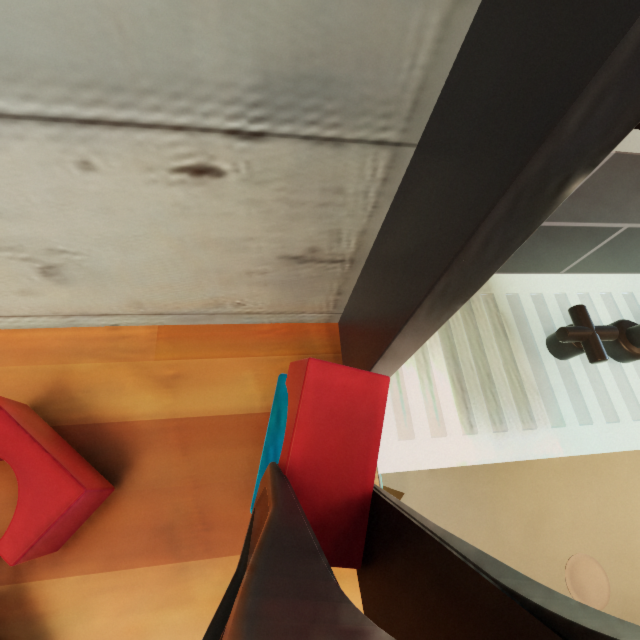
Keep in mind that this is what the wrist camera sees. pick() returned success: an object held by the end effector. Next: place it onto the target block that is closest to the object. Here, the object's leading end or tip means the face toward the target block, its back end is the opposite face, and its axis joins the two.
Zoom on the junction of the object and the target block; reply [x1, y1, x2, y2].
[160, 270, 480, 590]
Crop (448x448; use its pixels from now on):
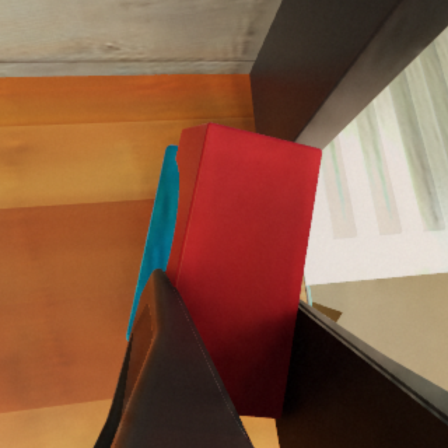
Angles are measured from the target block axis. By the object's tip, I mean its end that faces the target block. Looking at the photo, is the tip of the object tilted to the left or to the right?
To the left.
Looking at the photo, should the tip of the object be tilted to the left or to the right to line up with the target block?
To the right.
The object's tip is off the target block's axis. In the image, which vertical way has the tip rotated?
Up
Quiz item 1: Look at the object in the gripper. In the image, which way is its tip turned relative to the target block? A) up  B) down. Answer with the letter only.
A
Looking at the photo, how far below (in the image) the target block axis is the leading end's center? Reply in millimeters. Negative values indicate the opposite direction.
2
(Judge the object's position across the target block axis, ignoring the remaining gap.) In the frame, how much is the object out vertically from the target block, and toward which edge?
2 mm, toward the bottom edge
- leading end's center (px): x=209, y=245
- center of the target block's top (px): x=196, y=242
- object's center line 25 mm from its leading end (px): x=238, y=265
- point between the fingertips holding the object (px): x=211, y=290
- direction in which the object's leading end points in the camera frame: [-0.30, 0.16, 0.94]
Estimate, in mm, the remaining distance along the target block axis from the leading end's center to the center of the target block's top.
Hard to tell when looking along the axis: roughly 7 to 24 mm. A look from the side would settle it.
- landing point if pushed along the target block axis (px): x=205, y=248
